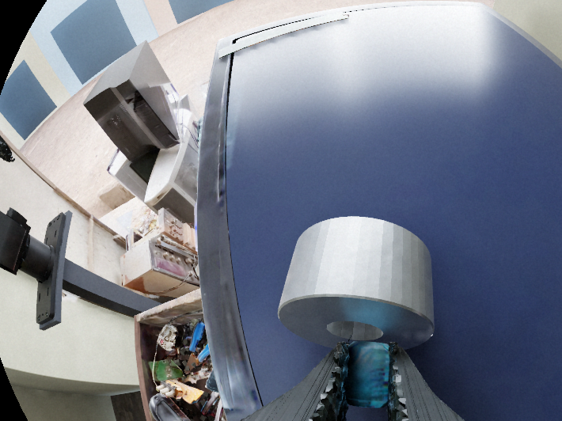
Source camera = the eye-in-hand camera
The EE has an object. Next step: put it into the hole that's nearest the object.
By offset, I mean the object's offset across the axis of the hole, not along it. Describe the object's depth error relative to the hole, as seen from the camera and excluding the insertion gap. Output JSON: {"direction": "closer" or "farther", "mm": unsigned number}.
{"direction": "closer", "mm": 3.6}
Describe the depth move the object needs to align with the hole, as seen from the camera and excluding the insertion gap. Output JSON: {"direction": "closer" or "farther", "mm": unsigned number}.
{"direction": "farther", "mm": 3.6}
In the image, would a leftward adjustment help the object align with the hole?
Yes
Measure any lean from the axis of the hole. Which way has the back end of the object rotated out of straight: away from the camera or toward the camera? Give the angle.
Away from the camera, 11°
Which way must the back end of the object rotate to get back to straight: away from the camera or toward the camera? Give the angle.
Toward the camera, 11°
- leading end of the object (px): (370, 343)
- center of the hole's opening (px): (354, 331)
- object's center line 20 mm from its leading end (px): (366, 399)
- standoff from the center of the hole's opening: 5.2 mm
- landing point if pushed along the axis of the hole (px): (371, 329)
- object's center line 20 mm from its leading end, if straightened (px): (366, 399)
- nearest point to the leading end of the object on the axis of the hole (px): (353, 344)
